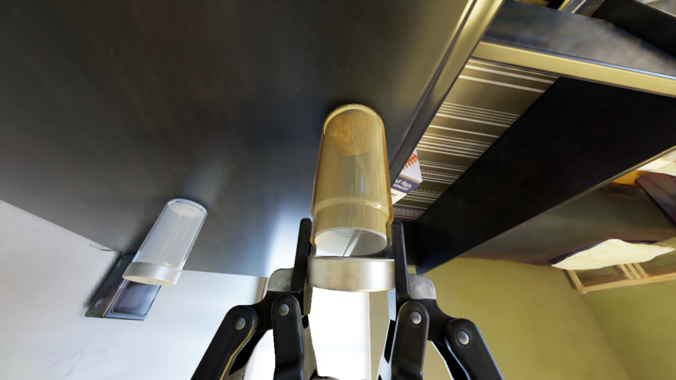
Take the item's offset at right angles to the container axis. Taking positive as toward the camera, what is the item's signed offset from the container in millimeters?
-11.4 mm
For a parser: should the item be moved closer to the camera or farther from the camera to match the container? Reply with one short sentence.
It should be moved closer to the camera.
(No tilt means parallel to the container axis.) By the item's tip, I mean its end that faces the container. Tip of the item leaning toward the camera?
Yes
